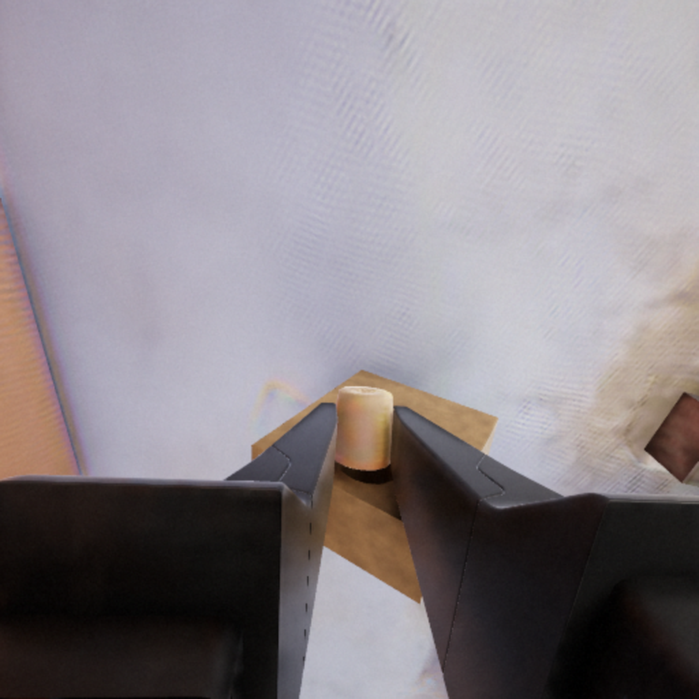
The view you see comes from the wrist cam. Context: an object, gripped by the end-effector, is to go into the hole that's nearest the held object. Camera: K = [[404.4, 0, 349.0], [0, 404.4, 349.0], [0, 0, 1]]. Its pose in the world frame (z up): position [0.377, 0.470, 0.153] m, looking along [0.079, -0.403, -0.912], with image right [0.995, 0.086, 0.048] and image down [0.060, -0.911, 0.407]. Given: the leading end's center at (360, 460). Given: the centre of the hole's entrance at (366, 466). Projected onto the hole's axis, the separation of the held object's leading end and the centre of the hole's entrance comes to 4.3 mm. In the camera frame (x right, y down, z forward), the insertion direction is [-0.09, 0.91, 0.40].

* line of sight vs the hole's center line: 50°
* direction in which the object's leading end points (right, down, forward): [-0.06, 0.98, 0.17]
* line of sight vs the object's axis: 65°
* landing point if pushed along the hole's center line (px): (358, 472)
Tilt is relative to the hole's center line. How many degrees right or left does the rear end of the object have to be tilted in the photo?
3° right.
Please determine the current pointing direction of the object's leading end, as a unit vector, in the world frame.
[0.01, -0.97, 0.25]
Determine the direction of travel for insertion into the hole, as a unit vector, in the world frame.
[0.00, -1.00, 0.00]
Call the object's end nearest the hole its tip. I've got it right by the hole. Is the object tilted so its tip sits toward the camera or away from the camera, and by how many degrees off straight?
Tip toward the camera, 14°
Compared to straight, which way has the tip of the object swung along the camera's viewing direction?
Toward the camera
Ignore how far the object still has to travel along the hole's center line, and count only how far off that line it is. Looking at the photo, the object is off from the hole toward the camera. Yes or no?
Yes
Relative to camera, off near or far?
Near
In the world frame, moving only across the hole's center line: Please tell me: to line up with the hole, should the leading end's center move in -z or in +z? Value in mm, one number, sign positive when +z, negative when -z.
-3
